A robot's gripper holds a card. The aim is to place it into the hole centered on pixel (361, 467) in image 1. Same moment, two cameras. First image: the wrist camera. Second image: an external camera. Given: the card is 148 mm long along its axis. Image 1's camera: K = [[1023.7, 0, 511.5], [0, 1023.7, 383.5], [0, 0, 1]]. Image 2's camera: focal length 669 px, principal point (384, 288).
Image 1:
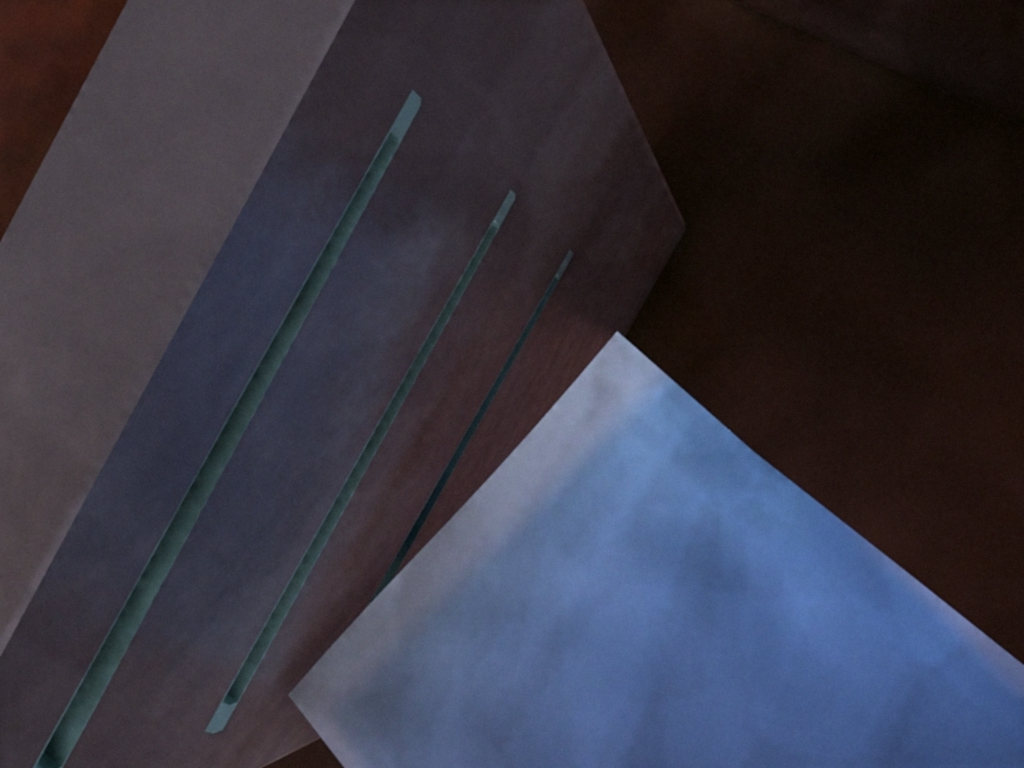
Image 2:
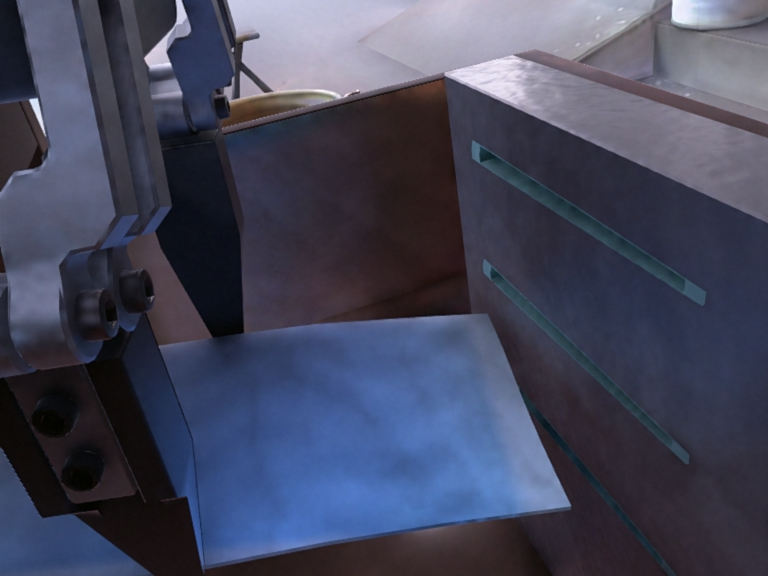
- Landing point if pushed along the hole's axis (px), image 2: (559, 379)
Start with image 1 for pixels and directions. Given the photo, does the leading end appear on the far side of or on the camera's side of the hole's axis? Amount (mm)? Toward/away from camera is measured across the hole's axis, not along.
12.7 mm to the far side
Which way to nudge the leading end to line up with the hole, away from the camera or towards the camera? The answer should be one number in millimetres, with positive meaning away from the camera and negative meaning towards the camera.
-12.7
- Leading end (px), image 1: (445, 515)
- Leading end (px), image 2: (523, 392)
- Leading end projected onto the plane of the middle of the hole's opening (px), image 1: (391, 480)
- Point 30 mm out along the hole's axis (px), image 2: (442, 384)
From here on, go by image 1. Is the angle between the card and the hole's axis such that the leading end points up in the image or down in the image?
Up
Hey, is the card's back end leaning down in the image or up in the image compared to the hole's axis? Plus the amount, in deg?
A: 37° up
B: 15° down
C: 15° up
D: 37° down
B
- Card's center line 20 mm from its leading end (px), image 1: (540, 622)
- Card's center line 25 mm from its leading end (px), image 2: (419, 404)
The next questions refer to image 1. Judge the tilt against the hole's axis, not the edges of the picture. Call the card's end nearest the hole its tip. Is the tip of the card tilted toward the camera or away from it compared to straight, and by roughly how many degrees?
Away from the camera, 2°
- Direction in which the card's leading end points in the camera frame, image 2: [0.99, -0.11, 0.03]
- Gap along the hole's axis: 9.7 mm
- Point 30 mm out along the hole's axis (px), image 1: (552, 589)
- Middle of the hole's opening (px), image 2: (562, 341)
